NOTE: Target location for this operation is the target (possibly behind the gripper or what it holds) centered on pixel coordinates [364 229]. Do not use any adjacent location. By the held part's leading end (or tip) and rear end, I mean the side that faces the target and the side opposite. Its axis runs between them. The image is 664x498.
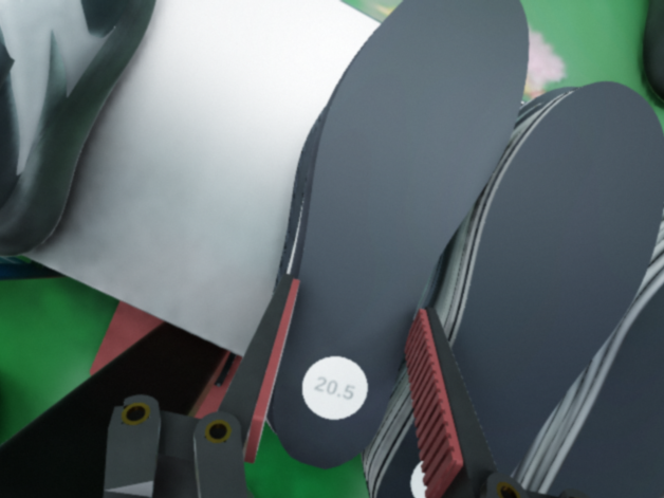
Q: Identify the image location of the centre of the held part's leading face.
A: [373, 230]
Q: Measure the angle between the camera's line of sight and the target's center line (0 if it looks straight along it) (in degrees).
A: 7.8°
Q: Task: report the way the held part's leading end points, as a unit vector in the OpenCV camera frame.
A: [-0.01, -0.12, 0.99]
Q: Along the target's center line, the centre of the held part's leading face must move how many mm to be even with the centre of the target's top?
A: Unclear when looking along the axis: probably 0 to 12 mm. A look from the side would help.
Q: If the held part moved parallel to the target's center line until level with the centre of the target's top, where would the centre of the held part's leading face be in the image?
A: [372, 229]
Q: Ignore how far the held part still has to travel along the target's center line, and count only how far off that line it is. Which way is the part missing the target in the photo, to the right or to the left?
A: It's missing it to the right.
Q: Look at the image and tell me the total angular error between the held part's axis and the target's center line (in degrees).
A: 1.6°
